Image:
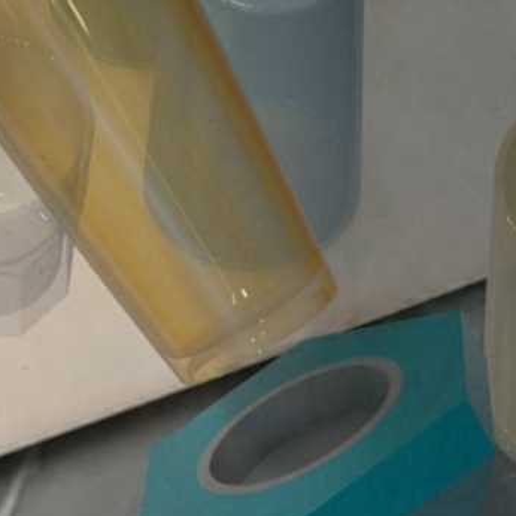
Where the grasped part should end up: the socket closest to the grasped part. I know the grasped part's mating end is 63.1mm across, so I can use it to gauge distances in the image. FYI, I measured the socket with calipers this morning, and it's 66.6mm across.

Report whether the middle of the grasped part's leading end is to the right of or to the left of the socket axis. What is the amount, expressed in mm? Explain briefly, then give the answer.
Leading end at (261, 338), socket at (298, 424)
Gap along the axis ≈ 32.8 mm
Pushed straight in, it lands at (307, 419)
Its miss has a component of 10.1 px to the right
Scale that way ≈ 3.04 px/mm
Offset = 10.1 / 3.04 = 3.3 mm
So: right, 3.3 mm
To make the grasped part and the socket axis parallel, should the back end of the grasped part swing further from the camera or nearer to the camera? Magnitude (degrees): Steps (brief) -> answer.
If it were straight, the grasped part would be seen about 69° from end-on
It's seen about 82° from end-on
Its back end leans 82 - 69 = 13° further from the camera, so its leading end points nearer to the camera
So: nearer, 13 deg
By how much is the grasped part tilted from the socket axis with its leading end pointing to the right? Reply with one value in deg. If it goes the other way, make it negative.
2
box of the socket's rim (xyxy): [209, 365, 389, 485]
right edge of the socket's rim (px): (387, 374)
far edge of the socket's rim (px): (280, 391)
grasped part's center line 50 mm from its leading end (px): (180, 207)
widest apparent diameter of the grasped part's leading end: 183 px
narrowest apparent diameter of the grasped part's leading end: 26 px
